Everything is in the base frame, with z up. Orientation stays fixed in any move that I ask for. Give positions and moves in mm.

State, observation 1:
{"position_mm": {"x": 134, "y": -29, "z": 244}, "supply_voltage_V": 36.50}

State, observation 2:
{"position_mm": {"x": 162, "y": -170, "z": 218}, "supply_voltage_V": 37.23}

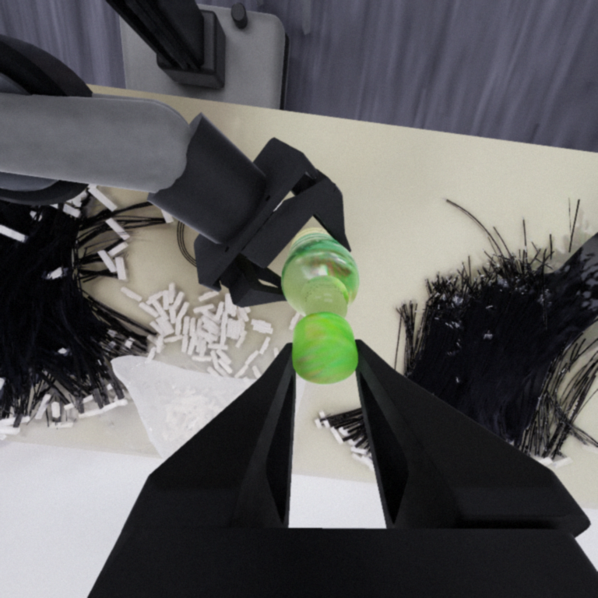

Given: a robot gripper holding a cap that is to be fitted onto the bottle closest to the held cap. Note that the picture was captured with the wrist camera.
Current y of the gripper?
-170
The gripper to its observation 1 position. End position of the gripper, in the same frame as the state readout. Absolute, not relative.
{"x": 134, "y": -29, "z": 244}
